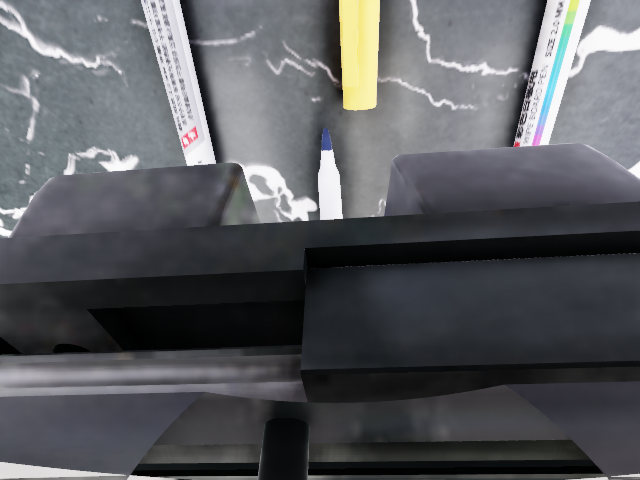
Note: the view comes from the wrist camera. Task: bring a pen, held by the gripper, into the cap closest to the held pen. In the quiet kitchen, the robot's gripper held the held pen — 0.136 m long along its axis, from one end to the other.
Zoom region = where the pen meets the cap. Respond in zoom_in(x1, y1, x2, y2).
zoom_in(260, 70, 420, 230)
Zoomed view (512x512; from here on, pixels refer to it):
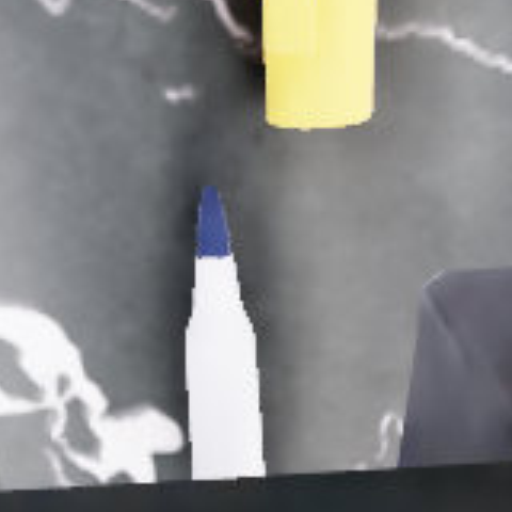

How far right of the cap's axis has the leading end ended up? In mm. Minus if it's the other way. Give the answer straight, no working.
-11.9

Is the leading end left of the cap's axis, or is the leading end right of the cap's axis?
Left

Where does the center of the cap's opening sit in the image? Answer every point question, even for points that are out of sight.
(319, 118)

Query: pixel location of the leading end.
(209, 184)

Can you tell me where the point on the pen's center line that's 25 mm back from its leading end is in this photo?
(224, 406)

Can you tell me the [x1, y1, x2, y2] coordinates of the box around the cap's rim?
[274, 110, 364, 127]

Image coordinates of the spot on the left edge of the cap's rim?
(274, 121)

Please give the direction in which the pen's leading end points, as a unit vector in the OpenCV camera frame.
[-0.08, -0.90, -0.43]

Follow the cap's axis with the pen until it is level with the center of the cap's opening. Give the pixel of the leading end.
(206, 127)

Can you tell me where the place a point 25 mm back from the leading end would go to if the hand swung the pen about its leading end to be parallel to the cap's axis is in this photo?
(221, 398)
